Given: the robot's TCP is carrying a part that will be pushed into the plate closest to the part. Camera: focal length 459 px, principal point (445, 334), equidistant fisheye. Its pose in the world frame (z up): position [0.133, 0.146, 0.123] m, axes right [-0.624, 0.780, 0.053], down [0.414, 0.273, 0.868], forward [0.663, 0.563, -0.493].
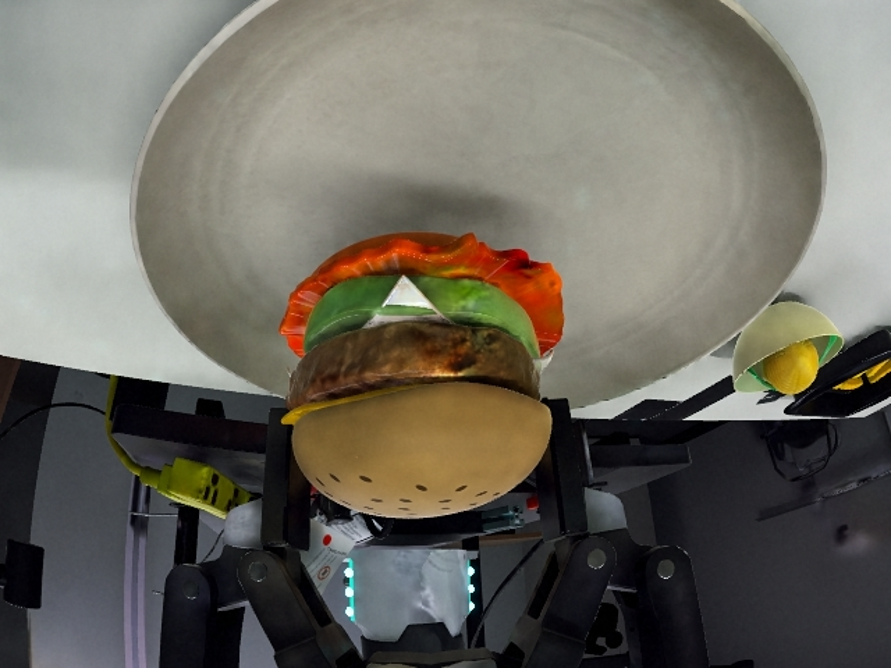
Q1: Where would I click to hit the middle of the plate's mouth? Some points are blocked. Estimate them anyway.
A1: (494, 313)
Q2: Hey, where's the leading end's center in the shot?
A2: (418, 303)
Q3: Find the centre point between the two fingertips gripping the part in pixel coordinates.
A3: (418, 393)
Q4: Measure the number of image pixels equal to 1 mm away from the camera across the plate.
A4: 1.5
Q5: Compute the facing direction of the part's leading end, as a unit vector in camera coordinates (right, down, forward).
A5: [-0.05, -0.86, 0.51]
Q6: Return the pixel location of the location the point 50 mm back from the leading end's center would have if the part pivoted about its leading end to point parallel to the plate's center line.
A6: (424, 462)
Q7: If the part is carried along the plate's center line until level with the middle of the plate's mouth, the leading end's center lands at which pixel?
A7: (418, 284)
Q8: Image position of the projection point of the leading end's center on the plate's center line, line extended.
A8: (496, 331)
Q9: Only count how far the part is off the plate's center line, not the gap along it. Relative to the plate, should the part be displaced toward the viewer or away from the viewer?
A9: Away from the viewer
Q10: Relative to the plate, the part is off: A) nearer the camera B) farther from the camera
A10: A
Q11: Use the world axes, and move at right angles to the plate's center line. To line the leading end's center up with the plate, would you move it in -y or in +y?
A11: +y
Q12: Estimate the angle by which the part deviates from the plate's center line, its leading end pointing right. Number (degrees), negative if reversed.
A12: 0
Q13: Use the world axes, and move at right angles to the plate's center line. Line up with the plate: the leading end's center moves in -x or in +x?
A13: -x
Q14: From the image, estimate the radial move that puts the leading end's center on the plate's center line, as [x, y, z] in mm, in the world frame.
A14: [-1.0, 32.8, 0.0]
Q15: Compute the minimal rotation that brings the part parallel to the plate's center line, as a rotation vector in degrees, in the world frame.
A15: [-1, 1, 0]
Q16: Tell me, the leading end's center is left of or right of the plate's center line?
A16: left
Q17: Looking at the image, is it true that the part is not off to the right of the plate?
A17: Yes
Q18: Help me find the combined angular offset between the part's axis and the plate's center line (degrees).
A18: 1 deg
